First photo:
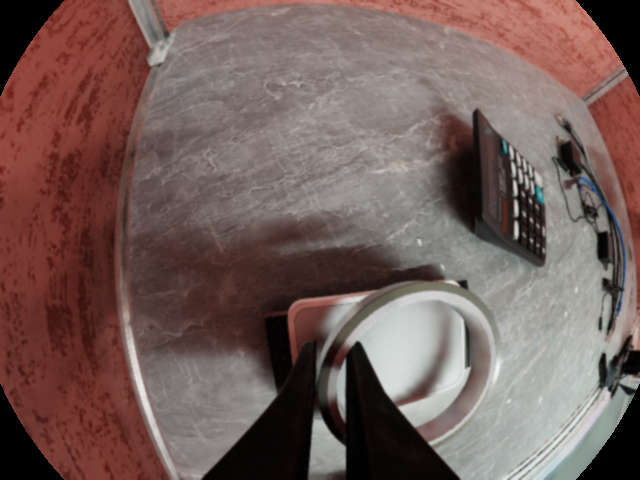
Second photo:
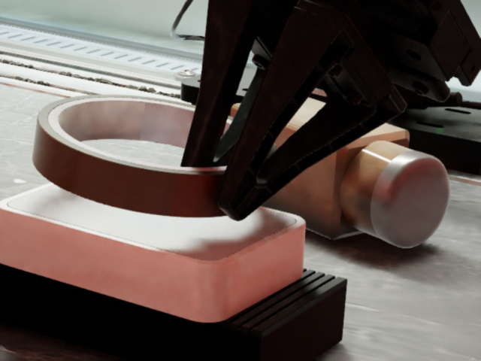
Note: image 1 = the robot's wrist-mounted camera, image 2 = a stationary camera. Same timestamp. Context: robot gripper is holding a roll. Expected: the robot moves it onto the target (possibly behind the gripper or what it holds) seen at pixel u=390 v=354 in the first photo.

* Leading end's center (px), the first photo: (410, 370)
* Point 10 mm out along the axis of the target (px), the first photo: (398, 359)
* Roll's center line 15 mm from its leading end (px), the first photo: (421, 382)
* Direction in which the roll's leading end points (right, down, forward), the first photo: [0.00, 0.15, 0.99]
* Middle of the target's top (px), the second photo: (151, 211)
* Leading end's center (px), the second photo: (152, 172)
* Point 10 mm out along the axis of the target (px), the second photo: (153, 185)
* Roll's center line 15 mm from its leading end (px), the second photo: (158, 135)
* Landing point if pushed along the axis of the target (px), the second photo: (150, 204)
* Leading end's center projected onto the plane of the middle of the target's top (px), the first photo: (400, 363)
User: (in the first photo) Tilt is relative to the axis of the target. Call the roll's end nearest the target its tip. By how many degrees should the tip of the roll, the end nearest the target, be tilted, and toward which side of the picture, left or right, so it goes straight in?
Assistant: 6° to the left
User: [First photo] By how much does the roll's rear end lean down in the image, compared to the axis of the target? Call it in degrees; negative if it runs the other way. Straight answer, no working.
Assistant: +2
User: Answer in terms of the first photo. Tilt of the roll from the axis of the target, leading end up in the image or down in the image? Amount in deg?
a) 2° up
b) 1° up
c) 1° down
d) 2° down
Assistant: a
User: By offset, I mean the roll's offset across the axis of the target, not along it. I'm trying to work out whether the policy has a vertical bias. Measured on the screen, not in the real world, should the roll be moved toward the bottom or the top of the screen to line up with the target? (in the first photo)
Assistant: Top
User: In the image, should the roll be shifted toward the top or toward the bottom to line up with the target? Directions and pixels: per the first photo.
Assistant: Toward the top
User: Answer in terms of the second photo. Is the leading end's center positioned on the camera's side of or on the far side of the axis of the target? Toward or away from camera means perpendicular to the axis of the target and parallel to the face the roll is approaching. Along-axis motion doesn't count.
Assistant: Far side
